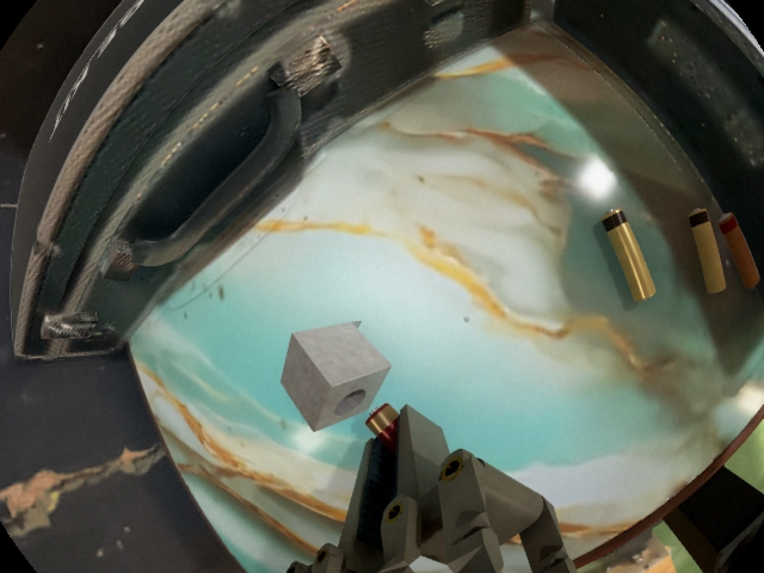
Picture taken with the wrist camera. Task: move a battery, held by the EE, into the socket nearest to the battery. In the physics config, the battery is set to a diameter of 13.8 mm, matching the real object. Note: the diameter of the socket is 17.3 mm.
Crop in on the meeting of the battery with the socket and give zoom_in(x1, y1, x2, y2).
zoom_in(330, 360, 450, 480)
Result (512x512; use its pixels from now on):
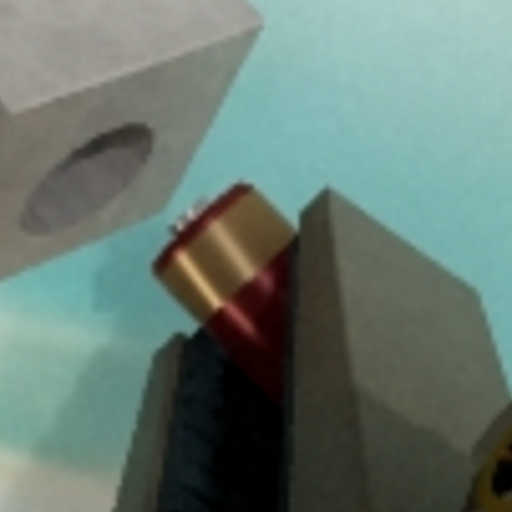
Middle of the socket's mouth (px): [88, 181]
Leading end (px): [186, 213]
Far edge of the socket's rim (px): [108, 203]
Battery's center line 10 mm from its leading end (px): [254, 282]
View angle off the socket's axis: 68°

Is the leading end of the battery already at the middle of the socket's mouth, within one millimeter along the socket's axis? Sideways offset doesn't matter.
No
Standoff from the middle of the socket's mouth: 10 mm
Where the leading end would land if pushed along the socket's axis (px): [129, 145]
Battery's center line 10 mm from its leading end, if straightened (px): [248, 284]

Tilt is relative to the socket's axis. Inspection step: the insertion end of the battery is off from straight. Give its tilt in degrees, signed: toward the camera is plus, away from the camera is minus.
13°

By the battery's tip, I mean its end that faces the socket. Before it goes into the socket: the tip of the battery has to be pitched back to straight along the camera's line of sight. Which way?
Away from the lens

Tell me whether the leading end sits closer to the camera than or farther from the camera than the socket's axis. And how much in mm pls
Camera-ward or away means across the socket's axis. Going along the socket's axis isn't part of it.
1 mm closer
